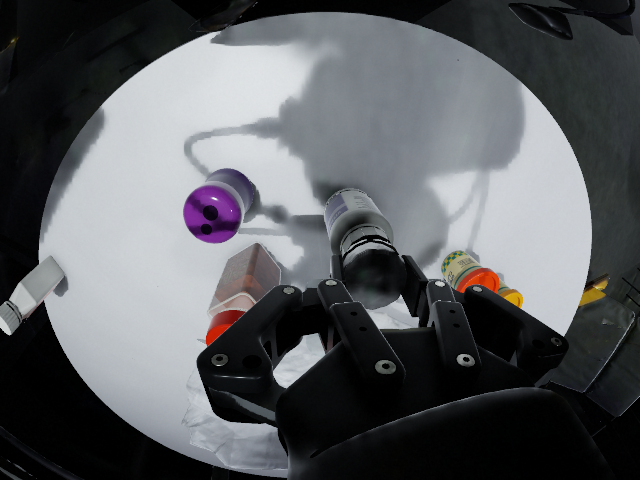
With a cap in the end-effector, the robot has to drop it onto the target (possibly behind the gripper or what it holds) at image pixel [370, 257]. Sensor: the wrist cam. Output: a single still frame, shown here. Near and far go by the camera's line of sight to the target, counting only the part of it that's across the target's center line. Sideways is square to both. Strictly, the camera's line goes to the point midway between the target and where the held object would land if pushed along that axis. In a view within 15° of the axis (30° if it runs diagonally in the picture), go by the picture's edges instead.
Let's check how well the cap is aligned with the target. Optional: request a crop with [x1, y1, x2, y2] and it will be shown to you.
[310, 220, 420, 330]
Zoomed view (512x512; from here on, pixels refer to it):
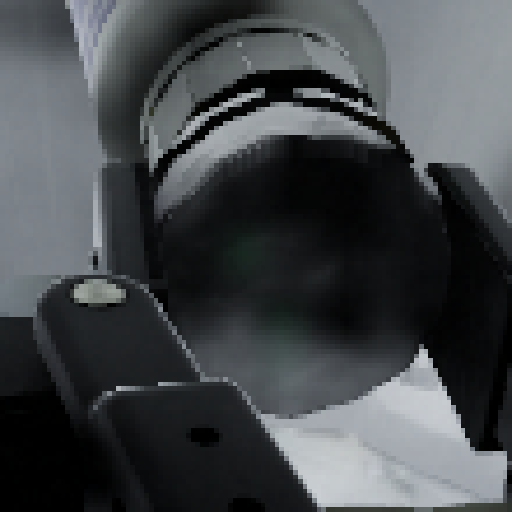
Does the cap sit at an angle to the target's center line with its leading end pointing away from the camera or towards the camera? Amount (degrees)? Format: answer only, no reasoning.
away, 11°
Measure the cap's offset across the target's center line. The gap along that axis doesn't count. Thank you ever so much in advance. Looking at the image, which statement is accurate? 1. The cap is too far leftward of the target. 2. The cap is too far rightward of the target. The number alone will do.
1
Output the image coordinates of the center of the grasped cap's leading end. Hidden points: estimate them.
x=282, y=233
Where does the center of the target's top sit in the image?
x=279, y=176
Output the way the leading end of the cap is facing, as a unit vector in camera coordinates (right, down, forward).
[0.00, -0.29, 0.96]
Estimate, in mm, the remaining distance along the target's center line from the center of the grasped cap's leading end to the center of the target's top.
13.1 mm
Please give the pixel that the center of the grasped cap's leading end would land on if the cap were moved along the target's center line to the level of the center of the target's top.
x=261, y=182
